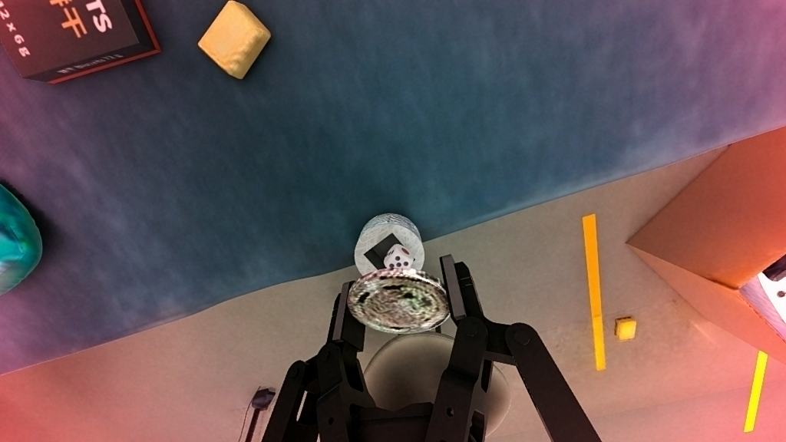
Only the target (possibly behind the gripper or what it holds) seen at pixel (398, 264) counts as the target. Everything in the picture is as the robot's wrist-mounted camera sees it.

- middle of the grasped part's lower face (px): (399, 302)
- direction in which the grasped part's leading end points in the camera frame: [0.04, -0.61, 0.79]
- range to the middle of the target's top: 18.2 cm
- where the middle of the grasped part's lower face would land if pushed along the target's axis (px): (399, 265)
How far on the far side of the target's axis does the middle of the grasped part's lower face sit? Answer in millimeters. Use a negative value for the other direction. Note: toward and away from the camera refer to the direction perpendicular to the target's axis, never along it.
0
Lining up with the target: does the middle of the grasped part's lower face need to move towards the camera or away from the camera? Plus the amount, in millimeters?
0 mm
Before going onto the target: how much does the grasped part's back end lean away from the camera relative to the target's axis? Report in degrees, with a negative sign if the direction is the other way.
19
